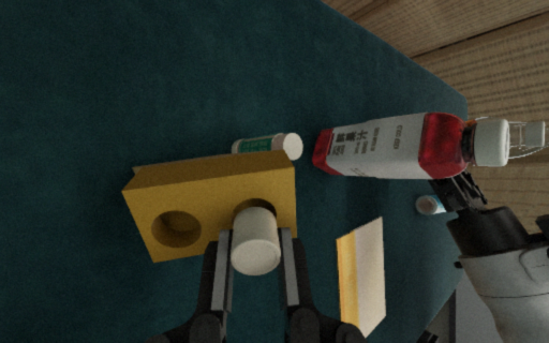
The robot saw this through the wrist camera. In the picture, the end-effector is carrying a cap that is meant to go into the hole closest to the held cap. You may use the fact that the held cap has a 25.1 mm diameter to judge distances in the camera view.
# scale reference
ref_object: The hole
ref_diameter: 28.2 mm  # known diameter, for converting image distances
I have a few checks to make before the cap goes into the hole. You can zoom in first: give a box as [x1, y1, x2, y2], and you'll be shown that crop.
[200, 170, 320, 290]
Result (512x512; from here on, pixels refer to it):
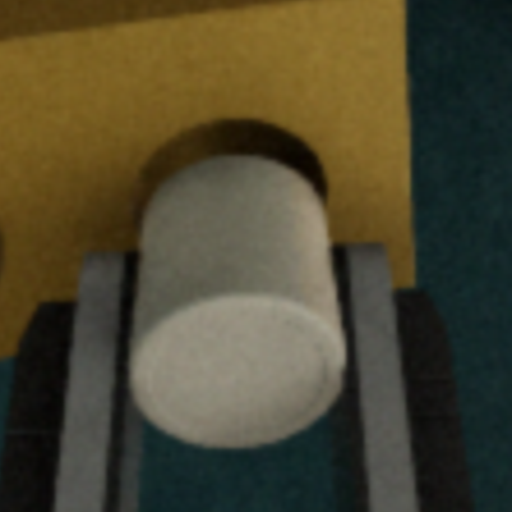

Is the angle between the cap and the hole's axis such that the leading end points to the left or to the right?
Right

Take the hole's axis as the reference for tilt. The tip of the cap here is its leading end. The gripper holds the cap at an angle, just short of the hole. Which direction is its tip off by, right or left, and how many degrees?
Right, 4.1 degrees

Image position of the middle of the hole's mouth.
(230, 200)

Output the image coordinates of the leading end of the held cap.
(234, 227)

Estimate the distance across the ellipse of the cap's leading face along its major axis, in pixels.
183 px

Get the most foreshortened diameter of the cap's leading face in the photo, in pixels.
140 px

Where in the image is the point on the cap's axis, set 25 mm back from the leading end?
(238, 371)

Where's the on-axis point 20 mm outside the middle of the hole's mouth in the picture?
(244, 298)

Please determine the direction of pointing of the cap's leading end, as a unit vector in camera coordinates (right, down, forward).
[-0.10, -0.46, 0.88]

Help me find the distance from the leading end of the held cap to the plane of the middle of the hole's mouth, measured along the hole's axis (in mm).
6.2 mm

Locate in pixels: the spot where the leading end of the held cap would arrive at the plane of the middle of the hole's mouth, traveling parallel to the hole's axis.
(230, 200)

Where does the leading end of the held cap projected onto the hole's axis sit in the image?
(234, 228)

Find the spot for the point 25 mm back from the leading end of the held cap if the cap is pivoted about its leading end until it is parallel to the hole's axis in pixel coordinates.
(253, 366)
